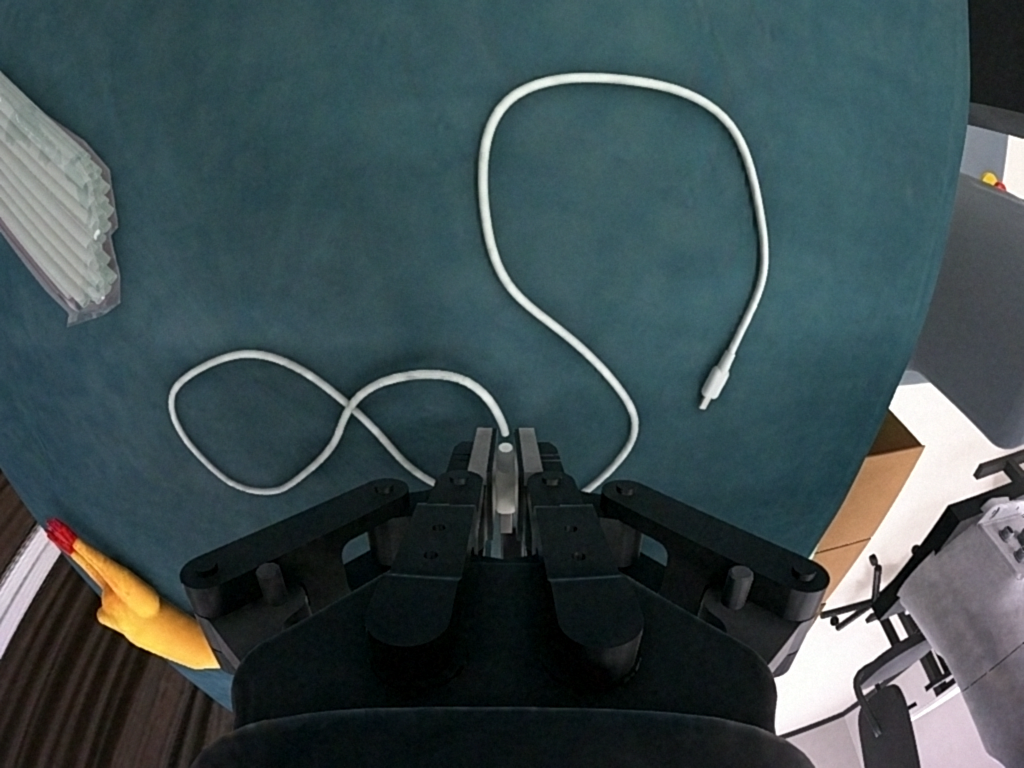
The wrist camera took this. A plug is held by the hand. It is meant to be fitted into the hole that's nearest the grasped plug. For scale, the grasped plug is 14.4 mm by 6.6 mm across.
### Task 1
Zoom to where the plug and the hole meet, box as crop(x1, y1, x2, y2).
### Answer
crop(400, 410, 580, 590)
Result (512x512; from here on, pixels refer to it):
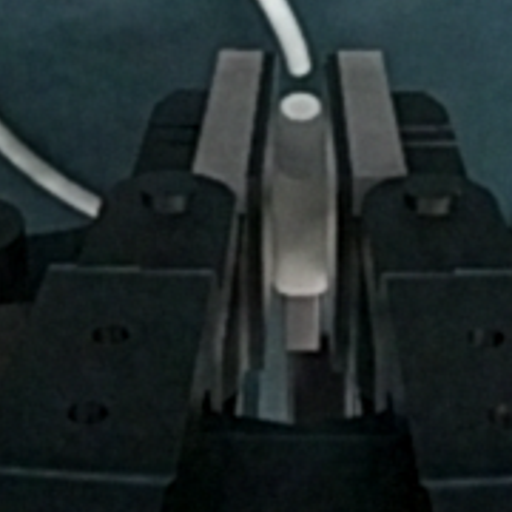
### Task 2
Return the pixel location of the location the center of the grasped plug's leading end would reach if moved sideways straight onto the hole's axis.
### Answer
[319, 311]
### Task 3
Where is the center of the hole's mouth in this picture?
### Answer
[320, 380]
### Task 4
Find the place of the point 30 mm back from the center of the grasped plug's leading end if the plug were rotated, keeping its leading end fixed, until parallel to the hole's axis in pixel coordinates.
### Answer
[296, 135]
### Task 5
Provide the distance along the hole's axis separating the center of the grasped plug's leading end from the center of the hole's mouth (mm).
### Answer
14.3 mm
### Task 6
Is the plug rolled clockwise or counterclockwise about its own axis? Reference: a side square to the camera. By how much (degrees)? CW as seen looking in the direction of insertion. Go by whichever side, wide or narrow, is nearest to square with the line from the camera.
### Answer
Counterclockwise, 2 degrees
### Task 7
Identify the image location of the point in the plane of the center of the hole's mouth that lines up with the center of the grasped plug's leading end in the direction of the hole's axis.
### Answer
[301, 379]
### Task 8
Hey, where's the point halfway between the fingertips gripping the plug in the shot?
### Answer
[299, 150]
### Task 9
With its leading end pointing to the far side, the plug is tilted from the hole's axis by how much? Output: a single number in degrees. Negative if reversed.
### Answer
5
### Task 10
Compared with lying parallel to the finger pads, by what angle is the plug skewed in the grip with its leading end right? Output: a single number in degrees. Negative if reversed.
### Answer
0
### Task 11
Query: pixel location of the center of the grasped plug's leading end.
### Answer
[300, 311]
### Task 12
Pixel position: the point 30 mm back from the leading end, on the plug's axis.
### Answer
[300, 150]
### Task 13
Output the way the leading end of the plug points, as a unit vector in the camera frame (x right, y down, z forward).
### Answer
[-0.01, 0.80, 0.61]
